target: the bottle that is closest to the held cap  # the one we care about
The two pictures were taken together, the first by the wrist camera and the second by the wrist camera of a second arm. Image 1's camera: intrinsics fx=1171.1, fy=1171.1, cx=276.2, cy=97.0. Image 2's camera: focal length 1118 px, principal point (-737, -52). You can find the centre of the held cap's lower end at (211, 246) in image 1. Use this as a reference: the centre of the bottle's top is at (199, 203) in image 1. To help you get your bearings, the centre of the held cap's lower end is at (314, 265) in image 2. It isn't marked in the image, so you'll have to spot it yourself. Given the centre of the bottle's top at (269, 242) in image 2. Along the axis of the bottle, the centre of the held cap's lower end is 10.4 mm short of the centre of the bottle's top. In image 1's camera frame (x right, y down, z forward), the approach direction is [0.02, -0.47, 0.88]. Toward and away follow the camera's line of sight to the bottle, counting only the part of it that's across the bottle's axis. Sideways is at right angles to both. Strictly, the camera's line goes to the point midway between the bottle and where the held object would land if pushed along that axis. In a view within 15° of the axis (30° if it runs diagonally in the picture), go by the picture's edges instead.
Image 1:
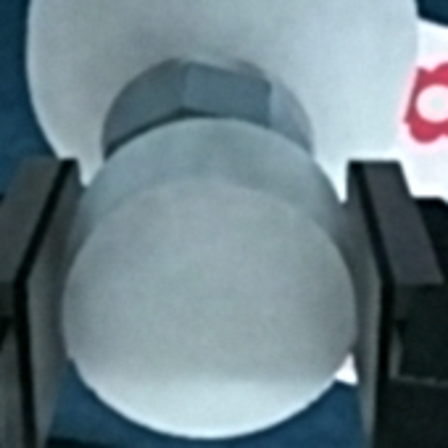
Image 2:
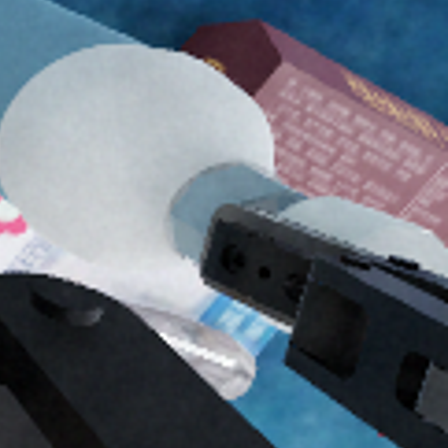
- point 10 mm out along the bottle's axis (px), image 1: (193, 245)
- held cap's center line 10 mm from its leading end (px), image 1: (210, 285)
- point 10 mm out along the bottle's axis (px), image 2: (303, 263)
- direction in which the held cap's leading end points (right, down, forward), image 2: [-0.06, -0.16, 0.98]
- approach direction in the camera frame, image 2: [0.02, -0.27, 0.96]
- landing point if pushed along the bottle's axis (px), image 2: (279, 243)
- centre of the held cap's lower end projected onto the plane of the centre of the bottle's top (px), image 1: (216, 202)
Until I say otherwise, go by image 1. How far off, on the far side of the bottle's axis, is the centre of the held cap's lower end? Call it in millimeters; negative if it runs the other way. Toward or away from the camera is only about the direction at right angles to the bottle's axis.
-1
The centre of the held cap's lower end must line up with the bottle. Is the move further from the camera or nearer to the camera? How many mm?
1 mm further
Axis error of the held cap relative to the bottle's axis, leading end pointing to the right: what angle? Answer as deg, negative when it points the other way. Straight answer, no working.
-3
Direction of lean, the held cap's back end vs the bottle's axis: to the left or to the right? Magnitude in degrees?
3 degrees right
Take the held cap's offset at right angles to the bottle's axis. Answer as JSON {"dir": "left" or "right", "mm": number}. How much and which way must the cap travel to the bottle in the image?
{"dir": "left", "mm": 2}
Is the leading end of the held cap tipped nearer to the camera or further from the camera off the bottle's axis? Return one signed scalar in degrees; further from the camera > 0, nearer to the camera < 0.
7
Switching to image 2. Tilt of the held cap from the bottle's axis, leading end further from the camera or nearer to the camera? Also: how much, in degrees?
1 degree nearer
